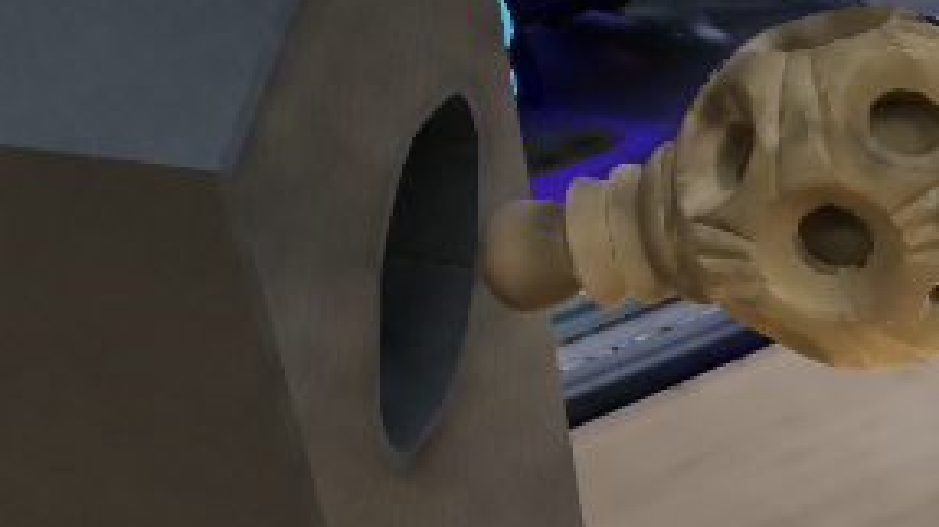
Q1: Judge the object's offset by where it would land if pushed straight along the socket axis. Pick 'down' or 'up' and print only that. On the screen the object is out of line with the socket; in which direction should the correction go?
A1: down

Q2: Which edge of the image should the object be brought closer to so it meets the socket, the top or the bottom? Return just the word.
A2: bottom

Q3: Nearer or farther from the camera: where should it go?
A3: nearer

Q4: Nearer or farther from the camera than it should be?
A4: farther

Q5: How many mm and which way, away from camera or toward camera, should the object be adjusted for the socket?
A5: 2.4 mm toward the camera.

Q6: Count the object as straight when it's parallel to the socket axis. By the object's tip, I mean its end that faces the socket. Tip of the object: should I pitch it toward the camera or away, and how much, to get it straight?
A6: Toward, 10°

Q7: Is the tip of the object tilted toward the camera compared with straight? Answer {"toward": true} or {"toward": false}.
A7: {"toward": false}

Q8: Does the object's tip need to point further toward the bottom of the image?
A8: No

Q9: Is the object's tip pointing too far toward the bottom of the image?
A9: Yes

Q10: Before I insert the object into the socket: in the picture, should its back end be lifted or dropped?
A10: Dropped
